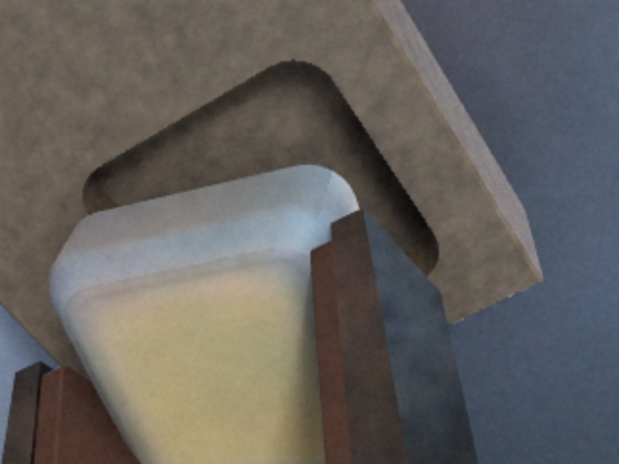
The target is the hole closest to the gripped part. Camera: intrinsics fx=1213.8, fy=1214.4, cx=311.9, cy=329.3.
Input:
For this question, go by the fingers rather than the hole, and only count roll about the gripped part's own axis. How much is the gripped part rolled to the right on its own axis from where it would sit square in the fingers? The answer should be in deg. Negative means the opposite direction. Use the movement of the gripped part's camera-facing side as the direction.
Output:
14

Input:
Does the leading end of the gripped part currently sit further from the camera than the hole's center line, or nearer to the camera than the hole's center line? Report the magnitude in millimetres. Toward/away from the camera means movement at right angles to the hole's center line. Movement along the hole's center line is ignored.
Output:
1.9 mm further

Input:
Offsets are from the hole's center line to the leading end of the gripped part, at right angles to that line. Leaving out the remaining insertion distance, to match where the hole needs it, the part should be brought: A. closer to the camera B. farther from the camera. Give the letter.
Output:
A

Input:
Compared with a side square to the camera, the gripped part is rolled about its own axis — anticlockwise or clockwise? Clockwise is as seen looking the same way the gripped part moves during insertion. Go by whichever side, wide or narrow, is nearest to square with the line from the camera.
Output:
Anticlockwise

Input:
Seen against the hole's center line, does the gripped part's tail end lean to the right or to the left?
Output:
Left

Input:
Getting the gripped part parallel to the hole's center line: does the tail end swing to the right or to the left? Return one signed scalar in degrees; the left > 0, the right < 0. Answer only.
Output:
-8

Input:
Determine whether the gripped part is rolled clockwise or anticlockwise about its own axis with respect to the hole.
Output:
Clockwise

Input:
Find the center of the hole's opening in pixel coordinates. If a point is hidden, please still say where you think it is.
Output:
(263, 226)

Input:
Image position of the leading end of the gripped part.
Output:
(247, 311)

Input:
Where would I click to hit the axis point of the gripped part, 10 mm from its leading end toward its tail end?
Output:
(230, 362)

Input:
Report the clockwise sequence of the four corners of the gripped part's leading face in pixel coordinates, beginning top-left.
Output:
(58, 215), (343, 151), (425, 402), (168, 444)

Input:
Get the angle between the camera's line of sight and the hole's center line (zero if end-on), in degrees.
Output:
33

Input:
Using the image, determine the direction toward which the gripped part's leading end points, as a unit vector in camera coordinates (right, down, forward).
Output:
[0.14, -0.57, 0.81]

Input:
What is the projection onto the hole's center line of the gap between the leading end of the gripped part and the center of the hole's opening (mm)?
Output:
15.4

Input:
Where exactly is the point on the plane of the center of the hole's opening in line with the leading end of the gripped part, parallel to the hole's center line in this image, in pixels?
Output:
(252, 239)
